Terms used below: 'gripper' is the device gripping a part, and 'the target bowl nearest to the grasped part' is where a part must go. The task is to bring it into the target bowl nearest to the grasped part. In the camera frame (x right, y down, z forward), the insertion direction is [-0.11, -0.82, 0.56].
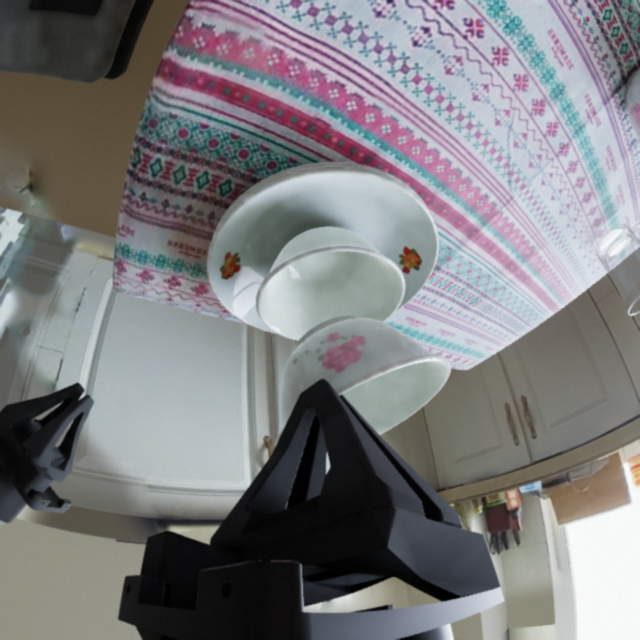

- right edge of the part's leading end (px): (369, 329)
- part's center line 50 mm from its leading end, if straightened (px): (343, 420)

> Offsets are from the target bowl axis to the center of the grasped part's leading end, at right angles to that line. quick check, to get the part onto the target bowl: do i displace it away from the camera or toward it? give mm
away from the camera, 5 mm
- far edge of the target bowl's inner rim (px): (337, 339)
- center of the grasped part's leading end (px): (331, 344)

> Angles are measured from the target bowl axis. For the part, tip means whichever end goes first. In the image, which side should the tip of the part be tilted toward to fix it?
Right

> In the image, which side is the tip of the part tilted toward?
Left
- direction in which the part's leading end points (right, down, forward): [-0.37, -0.72, 0.58]
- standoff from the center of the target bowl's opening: 36 mm
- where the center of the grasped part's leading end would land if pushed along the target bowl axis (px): (324, 300)

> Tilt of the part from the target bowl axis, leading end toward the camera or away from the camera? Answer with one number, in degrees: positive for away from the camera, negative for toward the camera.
3
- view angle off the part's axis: 59 degrees
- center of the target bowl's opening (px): (332, 303)
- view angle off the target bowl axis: 53 degrees
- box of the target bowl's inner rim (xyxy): [261, 252, 401, 340]

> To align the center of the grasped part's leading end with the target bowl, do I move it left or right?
right
